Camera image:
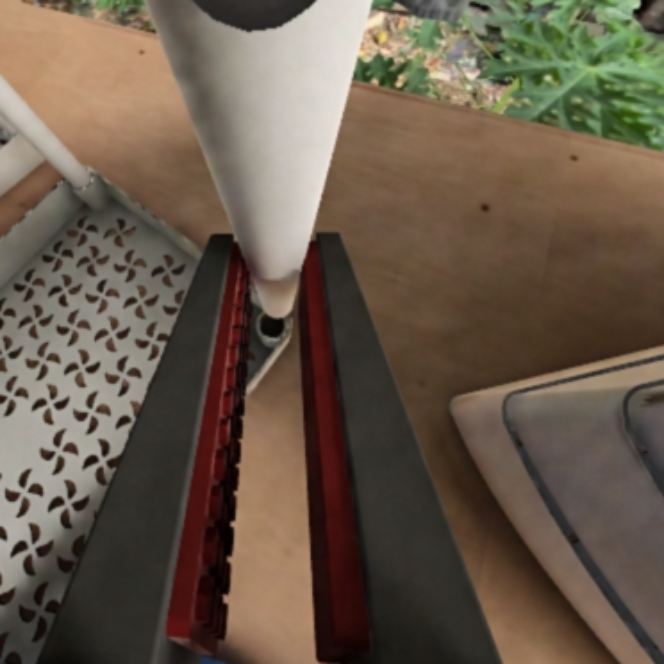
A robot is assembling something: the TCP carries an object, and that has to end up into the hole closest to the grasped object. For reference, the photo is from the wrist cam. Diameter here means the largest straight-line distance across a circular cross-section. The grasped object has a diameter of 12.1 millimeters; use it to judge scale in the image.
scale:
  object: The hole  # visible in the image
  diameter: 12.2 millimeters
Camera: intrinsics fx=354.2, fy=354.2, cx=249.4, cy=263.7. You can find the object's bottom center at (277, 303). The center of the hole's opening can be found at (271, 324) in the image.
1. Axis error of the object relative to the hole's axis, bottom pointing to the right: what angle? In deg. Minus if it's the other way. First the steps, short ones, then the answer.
Bottom at (277, 303)
50 mm back along its center line: (275, 277)
If it were straight, that would be at (271, 257)
The difference has a component of 4.0 px to the right
At about 3.72 px/mm, that's 4.0 / 3.72 = 1.1 mm
Its top leans asin(1.1 / 50) = 1° that way, so its bottom points to the left
Answer: -1
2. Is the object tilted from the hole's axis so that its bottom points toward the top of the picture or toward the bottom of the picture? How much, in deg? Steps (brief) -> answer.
Bottom at (277, 303)
50 mm back along its center line: (275, 277)
If it were straight, that would be at (271, 257)
The difference has a component of 20.1 px toward the bottom of the picture
At about 3.49 px/mm, that's 20.1 / 3.49 = 5.8 mm
Its top leans asin(5.8 / 50) = 7° that way, so its bottom points toward the top of the picture
Answer: up, 7°
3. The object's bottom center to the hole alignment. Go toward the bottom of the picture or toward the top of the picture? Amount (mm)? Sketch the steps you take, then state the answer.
Bottom at (277, 303), hole at (271, 324)
Gap along the axis ≈ 34.2 mm
Pushed straight in, it lands at (279, 320)
Its miss has a component of 4.0 px toward the top of the picture
Scale that way ≈ 2.02 px/mm
Offset = 4.0 / 2.02 = 2.0 mm
Answer: down, 2.0 mm
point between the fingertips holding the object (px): (274, 286)
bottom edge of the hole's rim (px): (272, 337)
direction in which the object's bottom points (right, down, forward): [0.08, 0.24, 0.97]
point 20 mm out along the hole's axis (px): (269, 315)
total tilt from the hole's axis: 7°
